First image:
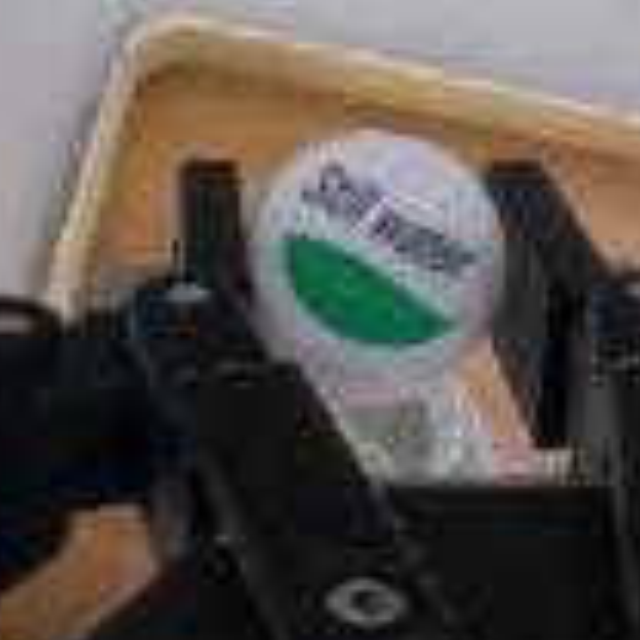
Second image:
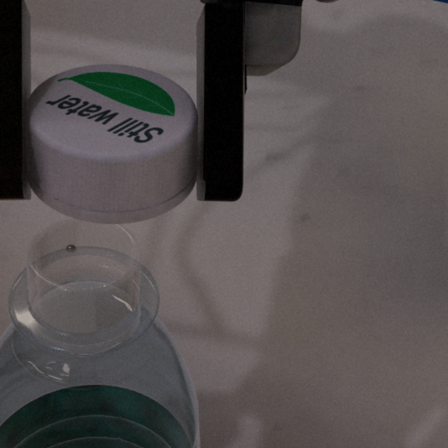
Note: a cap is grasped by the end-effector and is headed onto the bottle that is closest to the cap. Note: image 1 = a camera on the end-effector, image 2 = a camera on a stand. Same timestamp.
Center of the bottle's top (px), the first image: (379, 415)
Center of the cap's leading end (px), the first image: (361, 282)
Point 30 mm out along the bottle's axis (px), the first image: (409, 371)
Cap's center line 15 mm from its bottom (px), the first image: (377, 252)
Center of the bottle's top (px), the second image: (84, 251)
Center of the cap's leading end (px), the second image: (113, 170)
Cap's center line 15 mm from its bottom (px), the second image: (113, 108)
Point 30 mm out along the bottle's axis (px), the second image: (82, 150)
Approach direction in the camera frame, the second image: [-0.19, 0.72, 0.66]
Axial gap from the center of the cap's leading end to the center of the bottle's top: 34 mm
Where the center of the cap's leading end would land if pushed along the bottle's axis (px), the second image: (112, 286)
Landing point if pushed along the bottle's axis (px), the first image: (334, 343)

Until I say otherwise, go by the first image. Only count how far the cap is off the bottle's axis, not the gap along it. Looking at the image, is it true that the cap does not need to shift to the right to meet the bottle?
No

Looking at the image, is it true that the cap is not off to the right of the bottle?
Yes

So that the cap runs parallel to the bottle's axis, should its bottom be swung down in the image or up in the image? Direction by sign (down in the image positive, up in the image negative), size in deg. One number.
2

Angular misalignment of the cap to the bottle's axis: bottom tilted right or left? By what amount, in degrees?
Left, 1°

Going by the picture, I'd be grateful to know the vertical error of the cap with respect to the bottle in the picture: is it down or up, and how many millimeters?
Up, 11 mm

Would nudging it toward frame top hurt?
Yes

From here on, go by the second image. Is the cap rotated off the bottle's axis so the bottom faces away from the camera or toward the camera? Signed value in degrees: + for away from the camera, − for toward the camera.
-2

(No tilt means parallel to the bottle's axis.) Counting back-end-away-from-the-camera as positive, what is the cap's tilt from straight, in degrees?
2 degrees
